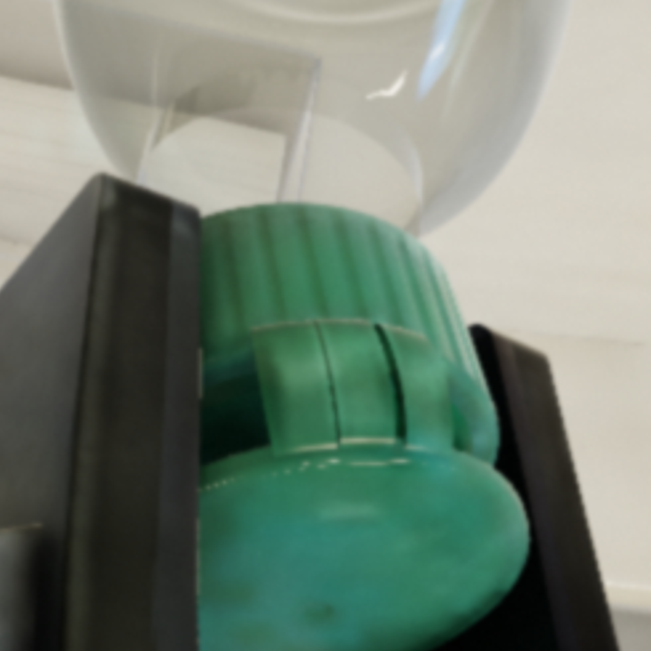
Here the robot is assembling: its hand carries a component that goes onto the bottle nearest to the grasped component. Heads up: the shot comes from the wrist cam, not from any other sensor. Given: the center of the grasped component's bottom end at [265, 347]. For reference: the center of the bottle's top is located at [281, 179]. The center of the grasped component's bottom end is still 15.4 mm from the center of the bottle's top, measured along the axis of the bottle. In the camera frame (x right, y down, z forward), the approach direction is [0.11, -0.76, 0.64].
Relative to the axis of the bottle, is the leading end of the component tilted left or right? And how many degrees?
13.7 deg left
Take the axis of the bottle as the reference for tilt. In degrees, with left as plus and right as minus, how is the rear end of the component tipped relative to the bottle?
-13.7°
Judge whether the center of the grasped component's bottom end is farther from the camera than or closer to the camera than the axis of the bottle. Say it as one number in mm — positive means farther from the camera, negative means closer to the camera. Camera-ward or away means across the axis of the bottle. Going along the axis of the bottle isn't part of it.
2.8
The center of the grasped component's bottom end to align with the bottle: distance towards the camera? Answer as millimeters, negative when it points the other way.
2.8
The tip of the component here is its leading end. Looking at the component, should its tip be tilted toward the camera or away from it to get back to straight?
toward
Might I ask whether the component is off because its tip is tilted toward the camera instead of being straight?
No
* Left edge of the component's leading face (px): [67, 356]
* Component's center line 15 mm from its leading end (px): [296, 516]
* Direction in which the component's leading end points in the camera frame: [-0.14, -0.70, 0.70]
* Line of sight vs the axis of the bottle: 45.0 deg
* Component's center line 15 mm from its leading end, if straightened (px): [241, 526]
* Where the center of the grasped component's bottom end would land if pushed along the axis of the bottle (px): [284, 203]
